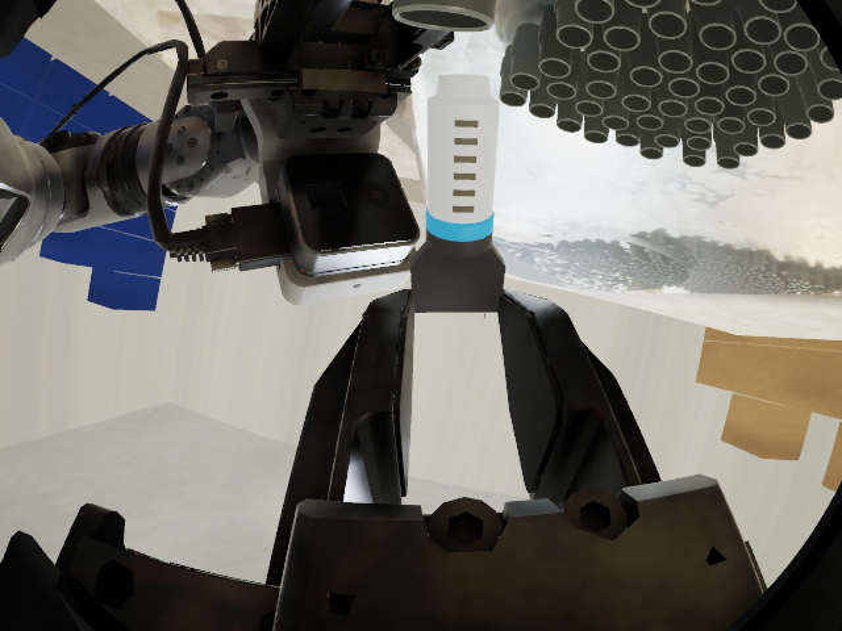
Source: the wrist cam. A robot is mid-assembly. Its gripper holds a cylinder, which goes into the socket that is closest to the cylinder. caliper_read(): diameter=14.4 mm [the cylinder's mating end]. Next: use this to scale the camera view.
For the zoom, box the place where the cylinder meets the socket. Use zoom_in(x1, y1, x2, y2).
zoom_in(230, 0, 670, 440)
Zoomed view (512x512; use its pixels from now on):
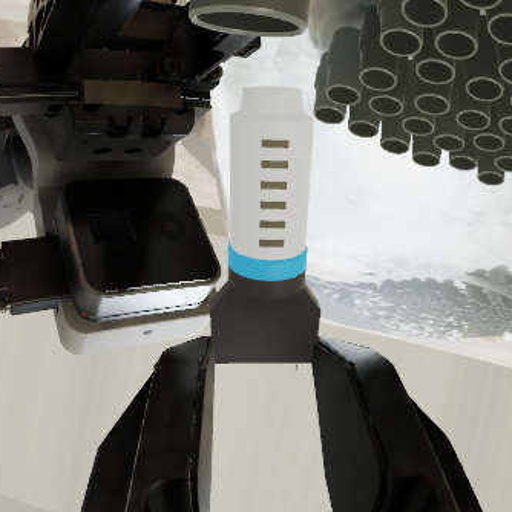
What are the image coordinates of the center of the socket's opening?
x=247, y=24
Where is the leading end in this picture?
x=272, y=88
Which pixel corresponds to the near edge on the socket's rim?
x=247, y=13
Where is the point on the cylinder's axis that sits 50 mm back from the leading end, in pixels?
x=264, y=328
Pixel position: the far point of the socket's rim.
x=248, y=34
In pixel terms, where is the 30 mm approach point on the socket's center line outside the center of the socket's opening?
x=230, y=182
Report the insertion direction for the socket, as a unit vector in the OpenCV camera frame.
[0.10, -0.86, -0.50]
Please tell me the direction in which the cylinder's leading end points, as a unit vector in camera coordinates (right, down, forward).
[-0.01, -0.78, -0.63]
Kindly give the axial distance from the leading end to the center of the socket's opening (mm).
11.9 mm
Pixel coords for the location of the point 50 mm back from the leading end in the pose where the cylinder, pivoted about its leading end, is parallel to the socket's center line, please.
x=240, y=347
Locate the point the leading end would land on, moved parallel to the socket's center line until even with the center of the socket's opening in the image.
x=279, y=24
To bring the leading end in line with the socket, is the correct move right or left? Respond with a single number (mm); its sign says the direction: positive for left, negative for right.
5.4
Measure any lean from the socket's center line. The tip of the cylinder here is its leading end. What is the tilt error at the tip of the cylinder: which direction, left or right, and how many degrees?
Left, 6°
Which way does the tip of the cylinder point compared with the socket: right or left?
Left
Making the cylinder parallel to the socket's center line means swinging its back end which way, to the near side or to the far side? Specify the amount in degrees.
near side, 9°
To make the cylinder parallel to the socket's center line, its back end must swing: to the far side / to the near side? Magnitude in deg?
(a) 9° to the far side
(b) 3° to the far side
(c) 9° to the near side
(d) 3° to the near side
c
